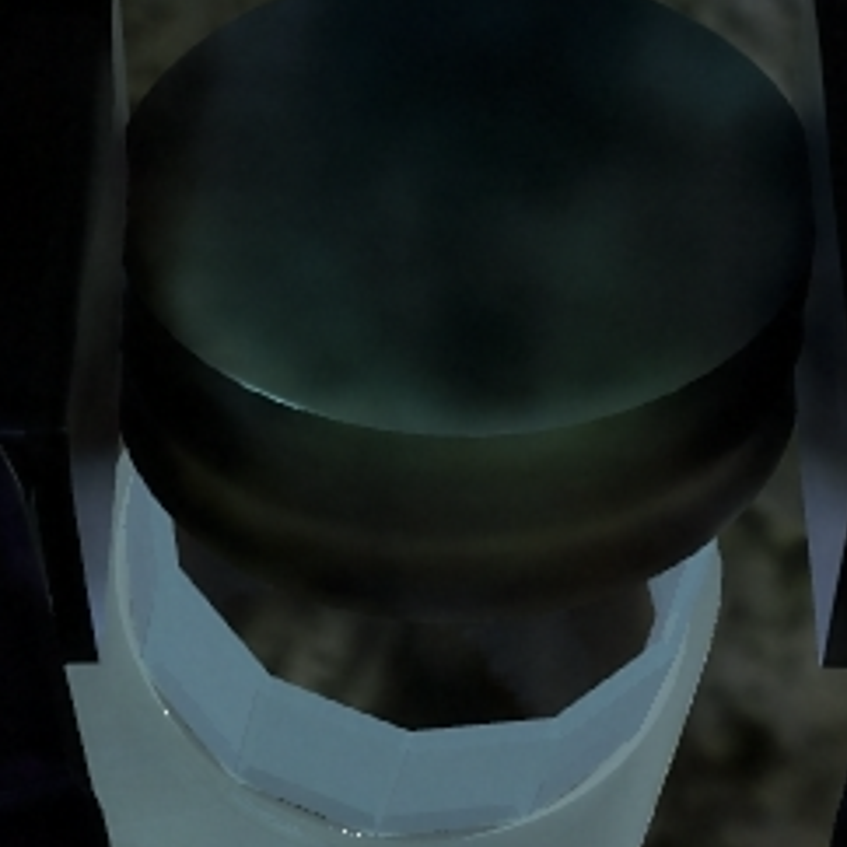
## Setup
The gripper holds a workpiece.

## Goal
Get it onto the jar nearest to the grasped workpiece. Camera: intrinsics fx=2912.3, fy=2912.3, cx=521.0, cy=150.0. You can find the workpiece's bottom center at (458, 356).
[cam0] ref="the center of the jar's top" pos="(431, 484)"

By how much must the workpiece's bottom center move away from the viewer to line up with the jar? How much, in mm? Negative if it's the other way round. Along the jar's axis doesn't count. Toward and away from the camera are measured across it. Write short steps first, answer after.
Bottom at (458, 356), jar at (431, 484)
Gap along the axis ≈ 10.8 mm
Pushed straight on, it lands at (429, 445)
Its miss has a component of 36.1 px away from the viewer
Scale that way ≈ 12.59 px/mm
Offset = 36.1 / 12.59 = 2.9 mm
Answer: -2.9
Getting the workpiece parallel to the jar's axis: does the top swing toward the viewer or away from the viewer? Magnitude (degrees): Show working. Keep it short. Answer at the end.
Bottom at (458, 356)
10 mm back along its center line: (460, 240)
If it were straight, that would be at (487, 267)
The difference has a component of 19.9 px away from the viewer
At about 12.84 px/mm, that's 19.9 / 12.84 = 1.5 mm
Its top leans asin(1.5 / 10) = 9° that way, so its bottom points toward the viewer
Answer: 9° toward
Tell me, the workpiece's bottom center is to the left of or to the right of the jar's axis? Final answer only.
left
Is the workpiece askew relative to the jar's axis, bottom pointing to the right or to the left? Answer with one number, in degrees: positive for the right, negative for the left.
12
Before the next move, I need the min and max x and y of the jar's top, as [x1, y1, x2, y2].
[143, 250, 713, 747]
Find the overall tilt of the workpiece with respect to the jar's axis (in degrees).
15
